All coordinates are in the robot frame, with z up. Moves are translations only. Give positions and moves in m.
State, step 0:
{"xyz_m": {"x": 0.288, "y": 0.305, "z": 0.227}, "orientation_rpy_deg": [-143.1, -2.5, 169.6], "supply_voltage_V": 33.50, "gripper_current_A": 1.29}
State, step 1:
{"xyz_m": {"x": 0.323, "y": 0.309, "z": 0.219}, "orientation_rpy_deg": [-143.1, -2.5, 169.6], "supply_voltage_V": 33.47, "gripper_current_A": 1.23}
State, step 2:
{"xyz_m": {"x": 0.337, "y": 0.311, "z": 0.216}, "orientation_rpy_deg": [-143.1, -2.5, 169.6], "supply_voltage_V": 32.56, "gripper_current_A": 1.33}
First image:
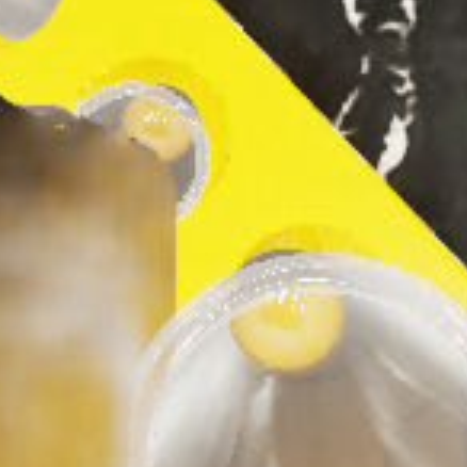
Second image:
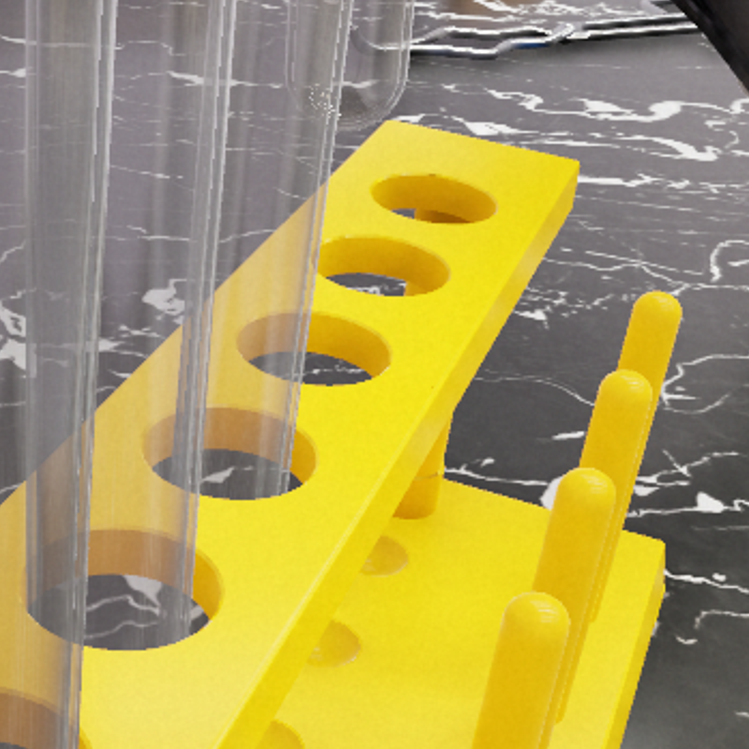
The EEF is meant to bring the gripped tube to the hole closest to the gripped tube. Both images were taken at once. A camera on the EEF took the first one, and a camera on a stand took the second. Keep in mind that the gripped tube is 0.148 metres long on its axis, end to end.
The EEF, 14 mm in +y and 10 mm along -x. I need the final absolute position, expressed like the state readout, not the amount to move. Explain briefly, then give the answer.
Now at {"x": 0.337, "y": 0.311, "z": 0.216}
Move by {"x": -0.010, "y": 0.014, "z": 0.000}
x: 0.337 - 0.010 = 0.327
y: 0.311 + 0.014 = 0.325
z: 0.216 + 0.000 = 0.216
Final answer: {"x": 0.327, "y": 0.325, "z": 0.216}
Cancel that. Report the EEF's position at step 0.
{"x": 0.288, "y": 0.305, "z": 0.227}
